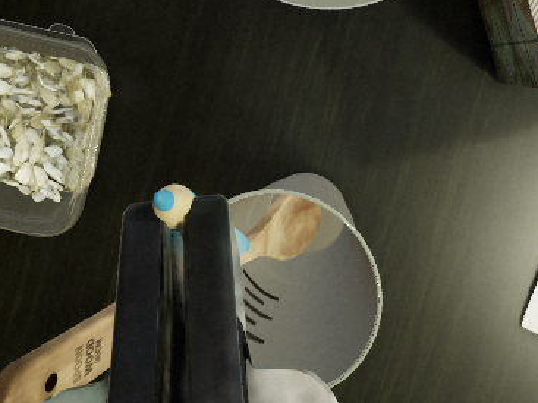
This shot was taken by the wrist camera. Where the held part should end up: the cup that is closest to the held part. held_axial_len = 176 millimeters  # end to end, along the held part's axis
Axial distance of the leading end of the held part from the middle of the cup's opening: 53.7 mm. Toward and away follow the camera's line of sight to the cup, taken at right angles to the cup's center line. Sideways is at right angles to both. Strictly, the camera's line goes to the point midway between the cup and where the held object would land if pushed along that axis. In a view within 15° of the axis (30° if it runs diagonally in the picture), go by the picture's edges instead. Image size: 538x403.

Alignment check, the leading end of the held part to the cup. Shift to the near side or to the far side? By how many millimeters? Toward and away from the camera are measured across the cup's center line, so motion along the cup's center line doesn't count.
30.7 mm to the far side
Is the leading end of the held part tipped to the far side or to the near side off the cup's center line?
Far side
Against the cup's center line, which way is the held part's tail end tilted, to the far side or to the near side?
Near side
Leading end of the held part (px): [241, 244]
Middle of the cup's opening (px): [276, 294]
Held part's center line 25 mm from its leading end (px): [236, 242]
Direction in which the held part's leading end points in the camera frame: [0.09, 0.32, 0.94]
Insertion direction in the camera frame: [0.20, 0.02, 0.98]
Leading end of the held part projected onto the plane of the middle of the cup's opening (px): [261, 214]
